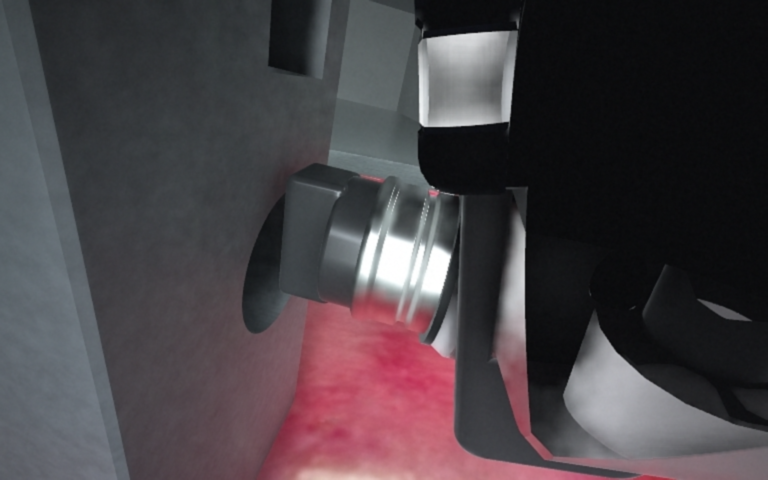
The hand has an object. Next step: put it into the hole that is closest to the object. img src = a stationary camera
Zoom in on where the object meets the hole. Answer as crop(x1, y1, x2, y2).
crop(160, 0, 560, 400)
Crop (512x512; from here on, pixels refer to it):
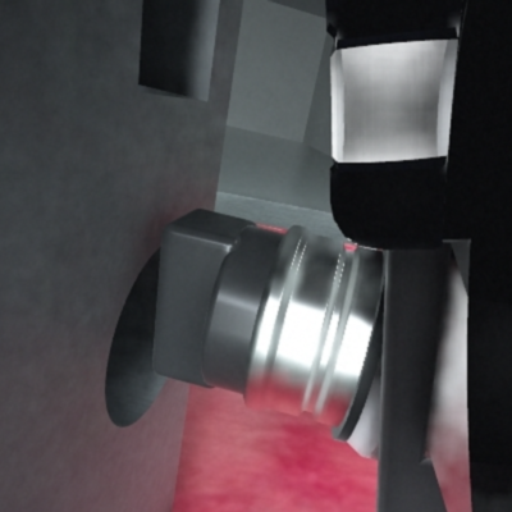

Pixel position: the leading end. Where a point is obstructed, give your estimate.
[171, 289]

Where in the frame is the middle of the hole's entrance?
[157, 332]

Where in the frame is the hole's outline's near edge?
[115, 327]

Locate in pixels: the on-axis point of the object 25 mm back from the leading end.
[353, 336]

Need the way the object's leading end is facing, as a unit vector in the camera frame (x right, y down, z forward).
[-0.97, -0.25, 0.07]

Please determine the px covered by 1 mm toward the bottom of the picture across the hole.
6.8

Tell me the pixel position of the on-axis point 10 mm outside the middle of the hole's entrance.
[221, 350]

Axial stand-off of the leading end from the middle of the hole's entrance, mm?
2.3 mm

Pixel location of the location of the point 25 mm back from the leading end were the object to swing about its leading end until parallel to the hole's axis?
[352, 338]

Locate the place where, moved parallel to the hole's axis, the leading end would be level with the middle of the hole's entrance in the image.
[155, 285]

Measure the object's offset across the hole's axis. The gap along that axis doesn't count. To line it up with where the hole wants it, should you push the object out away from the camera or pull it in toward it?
Push out

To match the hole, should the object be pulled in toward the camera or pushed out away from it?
Pushed out

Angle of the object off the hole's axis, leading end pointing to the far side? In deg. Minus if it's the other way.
1

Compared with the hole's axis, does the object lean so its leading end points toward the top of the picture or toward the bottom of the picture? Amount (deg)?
Down, 1°
